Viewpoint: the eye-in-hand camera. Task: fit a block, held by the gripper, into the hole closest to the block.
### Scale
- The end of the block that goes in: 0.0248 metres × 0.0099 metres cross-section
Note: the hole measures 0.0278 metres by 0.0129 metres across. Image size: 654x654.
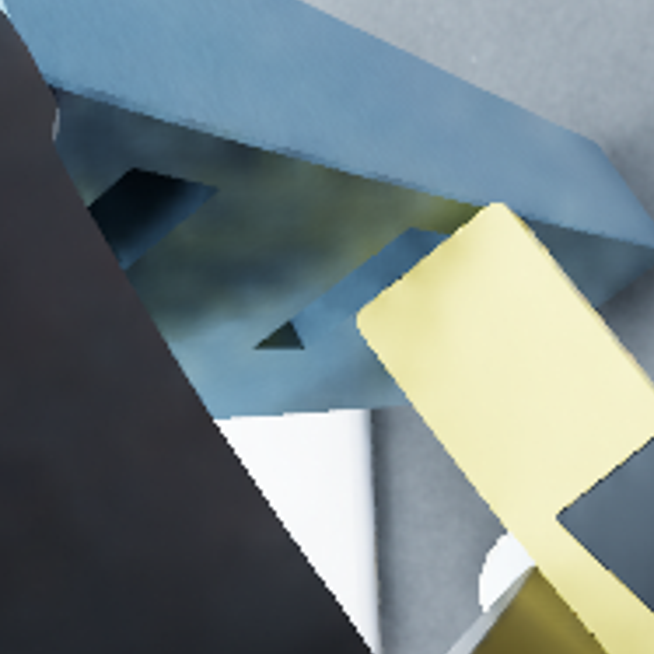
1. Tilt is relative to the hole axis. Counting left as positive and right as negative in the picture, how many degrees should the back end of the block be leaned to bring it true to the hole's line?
5.1°
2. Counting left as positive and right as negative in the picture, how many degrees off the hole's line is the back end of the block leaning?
-5.1°
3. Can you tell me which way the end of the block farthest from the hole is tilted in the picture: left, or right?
Right
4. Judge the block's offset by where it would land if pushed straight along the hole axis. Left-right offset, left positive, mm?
-11.2 mm
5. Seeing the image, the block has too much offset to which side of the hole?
The right
